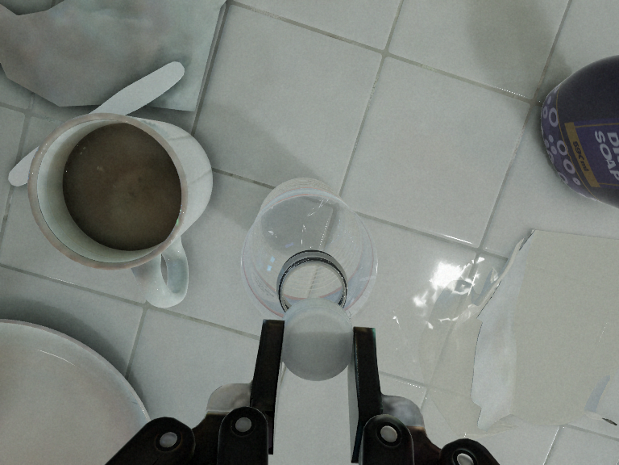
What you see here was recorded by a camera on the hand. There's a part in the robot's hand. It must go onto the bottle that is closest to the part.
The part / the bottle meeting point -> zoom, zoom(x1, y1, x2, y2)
zoom(220, 230, 400, 410)
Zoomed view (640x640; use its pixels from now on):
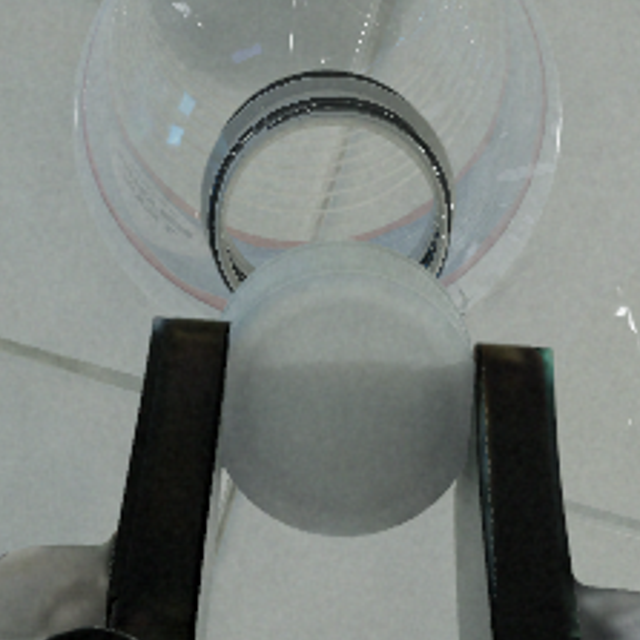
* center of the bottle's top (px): (332, 229)
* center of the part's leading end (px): (340, 367)
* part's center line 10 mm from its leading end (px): (343, 399)
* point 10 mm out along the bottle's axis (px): (335, 258)
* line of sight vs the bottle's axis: 16°
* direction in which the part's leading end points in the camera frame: [-0.01, -0.10, 0.99]
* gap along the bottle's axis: 10 mm
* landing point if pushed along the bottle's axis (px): (336, 332)
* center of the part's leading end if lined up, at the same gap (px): (336, 259)
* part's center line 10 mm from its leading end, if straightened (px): (345, 406)
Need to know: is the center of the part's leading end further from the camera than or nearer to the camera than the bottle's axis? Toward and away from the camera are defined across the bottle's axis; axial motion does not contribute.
further
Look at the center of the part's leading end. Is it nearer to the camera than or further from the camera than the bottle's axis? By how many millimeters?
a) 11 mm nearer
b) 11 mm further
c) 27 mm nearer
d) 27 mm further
b
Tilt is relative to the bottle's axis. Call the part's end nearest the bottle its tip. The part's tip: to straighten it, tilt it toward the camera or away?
Toward, by 4°.
